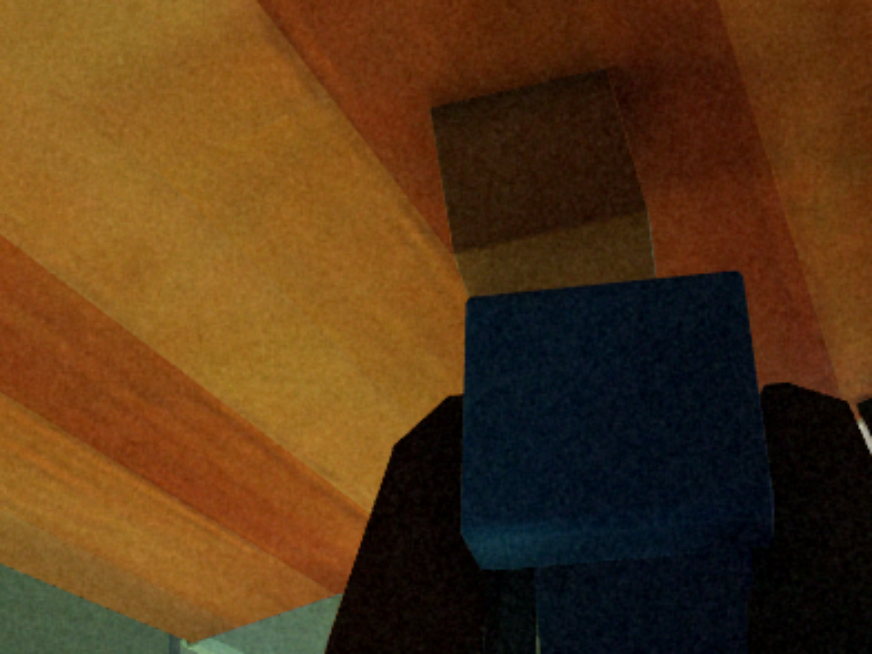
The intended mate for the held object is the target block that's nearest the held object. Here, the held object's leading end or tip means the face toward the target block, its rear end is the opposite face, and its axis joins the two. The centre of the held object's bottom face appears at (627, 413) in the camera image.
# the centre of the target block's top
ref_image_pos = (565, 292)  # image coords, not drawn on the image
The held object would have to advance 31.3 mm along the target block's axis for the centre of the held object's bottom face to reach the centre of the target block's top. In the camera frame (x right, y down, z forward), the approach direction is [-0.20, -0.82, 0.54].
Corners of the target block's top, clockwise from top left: (450, 254), (651, 208), (664, 324), (490, 364)
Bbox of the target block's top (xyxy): [450, 208, 664, 364]
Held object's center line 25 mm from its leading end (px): (639, 601)
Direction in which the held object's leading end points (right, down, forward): [-0.05, -0.85, 0.53]
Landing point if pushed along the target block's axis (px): (581, 228)

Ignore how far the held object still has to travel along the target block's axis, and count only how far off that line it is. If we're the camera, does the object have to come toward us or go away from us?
away from us

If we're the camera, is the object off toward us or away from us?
toward us

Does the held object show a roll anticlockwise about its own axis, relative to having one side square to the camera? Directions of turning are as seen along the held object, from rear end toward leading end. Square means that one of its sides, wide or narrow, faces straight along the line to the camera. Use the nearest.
Yes

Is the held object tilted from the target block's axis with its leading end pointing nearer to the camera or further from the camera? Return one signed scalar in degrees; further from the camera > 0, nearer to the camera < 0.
-1

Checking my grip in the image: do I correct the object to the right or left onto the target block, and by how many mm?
Left, 4.5 mm

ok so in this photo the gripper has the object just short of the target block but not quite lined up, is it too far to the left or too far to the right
too far to the right
